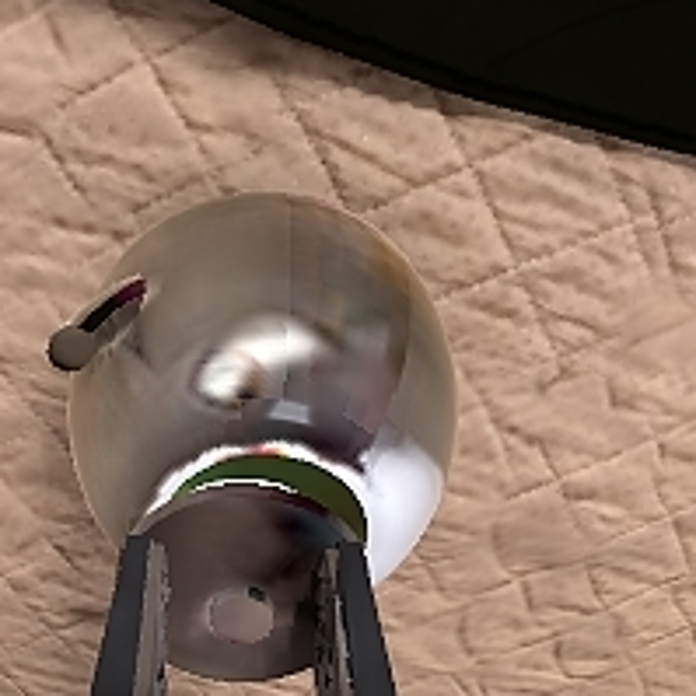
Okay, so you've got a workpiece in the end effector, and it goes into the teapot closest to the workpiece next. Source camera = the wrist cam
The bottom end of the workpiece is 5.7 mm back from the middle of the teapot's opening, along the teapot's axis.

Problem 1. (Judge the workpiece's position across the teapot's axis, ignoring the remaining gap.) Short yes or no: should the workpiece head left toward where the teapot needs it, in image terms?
No
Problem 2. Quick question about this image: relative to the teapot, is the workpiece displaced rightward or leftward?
It's displaced leftward.
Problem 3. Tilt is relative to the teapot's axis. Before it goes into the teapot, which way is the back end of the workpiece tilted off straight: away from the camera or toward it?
The back end is tilted 4° toward the camera.
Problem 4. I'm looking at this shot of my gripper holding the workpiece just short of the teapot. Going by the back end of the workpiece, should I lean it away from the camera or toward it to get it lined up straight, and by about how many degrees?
Away from the camera, 4°
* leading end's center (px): [242, 556]
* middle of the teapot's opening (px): [264, 536]
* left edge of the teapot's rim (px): [159, 535]
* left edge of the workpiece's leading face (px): [148, 556]
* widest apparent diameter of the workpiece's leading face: 189 px
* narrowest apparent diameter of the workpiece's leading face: 146 px
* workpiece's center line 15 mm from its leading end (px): [242, 611]
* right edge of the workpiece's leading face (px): [337, 556]
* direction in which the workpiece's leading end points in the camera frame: [-0.06, -0.57, 0.82]
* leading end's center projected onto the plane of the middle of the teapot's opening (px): [243, 535]
